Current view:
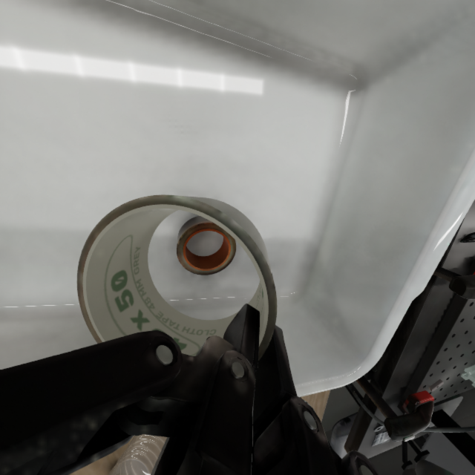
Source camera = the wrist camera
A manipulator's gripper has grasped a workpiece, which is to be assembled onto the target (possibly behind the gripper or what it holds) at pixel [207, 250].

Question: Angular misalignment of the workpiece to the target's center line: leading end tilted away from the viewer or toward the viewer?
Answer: Away

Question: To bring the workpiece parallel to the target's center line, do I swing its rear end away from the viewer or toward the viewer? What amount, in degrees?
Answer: Away, 15 deg

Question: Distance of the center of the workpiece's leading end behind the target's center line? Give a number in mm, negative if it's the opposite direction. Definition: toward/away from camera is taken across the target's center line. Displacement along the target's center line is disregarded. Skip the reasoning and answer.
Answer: -5.0

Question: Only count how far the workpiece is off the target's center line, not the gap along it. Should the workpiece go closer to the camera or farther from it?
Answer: Farther

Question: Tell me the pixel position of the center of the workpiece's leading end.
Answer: (203, 266)

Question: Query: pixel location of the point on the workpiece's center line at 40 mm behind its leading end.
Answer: (179, 295)

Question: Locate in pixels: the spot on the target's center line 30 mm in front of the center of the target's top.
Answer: (212, 269)

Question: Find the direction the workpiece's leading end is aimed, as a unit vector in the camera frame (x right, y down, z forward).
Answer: [0.09, -0.18, 0.98]

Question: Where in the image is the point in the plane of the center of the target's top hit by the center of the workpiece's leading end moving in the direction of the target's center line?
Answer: (199, 246)
